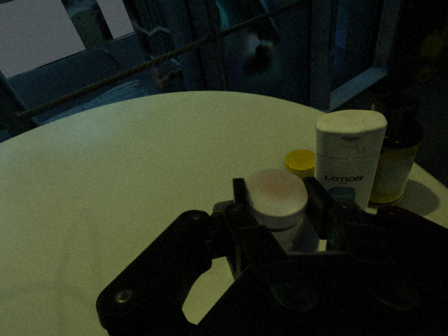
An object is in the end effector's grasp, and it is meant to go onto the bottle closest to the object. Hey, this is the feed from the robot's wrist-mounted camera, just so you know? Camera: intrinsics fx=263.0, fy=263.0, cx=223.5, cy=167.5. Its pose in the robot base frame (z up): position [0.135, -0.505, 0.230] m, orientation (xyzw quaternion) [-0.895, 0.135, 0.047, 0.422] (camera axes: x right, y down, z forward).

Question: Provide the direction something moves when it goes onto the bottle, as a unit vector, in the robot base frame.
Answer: [0.00, 0.00, -1.00]
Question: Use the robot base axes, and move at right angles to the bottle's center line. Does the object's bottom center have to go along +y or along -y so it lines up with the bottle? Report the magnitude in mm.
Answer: 0 mm
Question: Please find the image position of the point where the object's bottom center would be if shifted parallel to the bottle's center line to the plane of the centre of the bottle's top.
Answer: [274, 209]
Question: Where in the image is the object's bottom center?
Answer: [273, 202]
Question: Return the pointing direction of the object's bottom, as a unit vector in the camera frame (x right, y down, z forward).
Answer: [0.04, 0.74, 0.68]
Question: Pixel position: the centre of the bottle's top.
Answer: [275, 209]
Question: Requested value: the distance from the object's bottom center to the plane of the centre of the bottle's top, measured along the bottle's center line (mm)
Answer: 7
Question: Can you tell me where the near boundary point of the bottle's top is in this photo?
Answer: [277, 232]
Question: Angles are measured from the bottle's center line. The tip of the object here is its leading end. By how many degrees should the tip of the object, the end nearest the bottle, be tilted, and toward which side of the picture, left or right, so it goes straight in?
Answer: 9° to the right
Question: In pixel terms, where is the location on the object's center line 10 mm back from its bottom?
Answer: [275, 192]
